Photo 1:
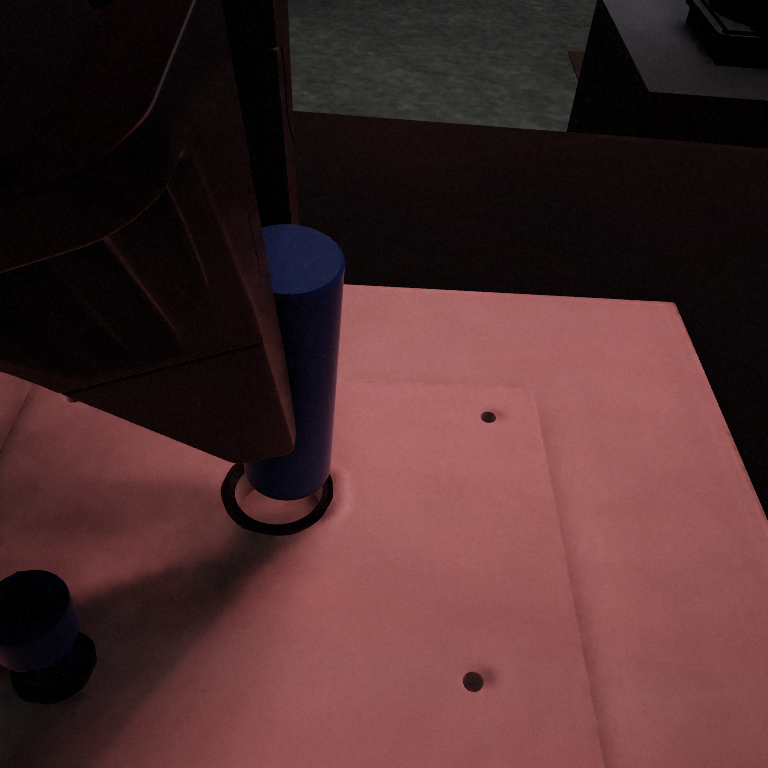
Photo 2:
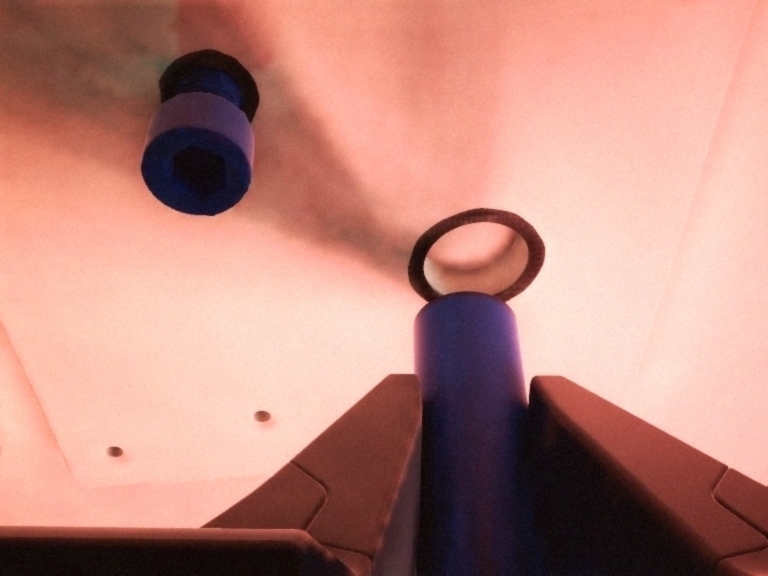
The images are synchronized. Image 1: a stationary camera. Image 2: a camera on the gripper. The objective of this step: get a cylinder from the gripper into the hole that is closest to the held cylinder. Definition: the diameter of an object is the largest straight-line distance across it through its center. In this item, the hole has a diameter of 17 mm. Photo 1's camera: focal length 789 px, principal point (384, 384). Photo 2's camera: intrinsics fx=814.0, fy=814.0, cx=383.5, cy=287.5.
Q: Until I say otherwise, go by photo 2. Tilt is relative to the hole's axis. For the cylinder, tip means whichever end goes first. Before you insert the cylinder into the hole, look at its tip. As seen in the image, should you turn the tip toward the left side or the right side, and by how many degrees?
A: The left side, 6 degrees

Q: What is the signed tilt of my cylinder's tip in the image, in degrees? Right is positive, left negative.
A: 6°

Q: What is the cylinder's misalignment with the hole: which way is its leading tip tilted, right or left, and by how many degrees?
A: Right, 6 degrees

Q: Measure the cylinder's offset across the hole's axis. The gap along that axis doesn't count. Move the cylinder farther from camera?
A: No

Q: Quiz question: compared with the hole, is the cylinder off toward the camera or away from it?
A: Away from it

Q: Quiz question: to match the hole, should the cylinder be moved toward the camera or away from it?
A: Toward it

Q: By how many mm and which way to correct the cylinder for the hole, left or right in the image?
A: 4.0 mm right

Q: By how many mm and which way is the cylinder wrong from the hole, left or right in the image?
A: 4.0 mm left
